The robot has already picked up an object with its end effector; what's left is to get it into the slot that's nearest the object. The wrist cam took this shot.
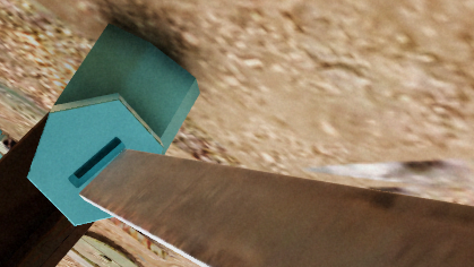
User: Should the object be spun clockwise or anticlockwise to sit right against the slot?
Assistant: clockwise

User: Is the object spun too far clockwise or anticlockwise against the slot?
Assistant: anticlockwise

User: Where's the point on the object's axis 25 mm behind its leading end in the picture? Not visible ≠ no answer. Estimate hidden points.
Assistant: (121, 179)

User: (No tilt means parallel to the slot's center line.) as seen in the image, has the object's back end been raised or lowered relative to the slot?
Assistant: it's been raised.

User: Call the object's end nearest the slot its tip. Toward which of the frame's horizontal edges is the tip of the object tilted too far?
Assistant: Toward the bottom edge

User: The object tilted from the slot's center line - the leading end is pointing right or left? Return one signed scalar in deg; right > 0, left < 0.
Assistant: -10

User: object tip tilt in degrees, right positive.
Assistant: -10

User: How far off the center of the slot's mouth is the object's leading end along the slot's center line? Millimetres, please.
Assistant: Hard to tell when looking along the axis: about 9 to 39 mm. A look from the side would help.

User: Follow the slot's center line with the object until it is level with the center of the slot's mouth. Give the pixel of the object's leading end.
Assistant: (104, 158)

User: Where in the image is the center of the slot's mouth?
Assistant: (96, 162)

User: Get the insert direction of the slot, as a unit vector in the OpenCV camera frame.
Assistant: [-0.27, -0.09, 0.96]

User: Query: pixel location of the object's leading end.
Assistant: (105, 173)

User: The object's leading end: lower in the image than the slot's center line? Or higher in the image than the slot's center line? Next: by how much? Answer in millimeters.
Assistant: 1.3 mm higher

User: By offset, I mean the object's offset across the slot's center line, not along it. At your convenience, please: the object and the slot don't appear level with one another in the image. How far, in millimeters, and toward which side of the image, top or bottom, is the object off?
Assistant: Toward the top, 1.3 mm

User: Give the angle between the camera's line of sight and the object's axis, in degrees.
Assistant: 10
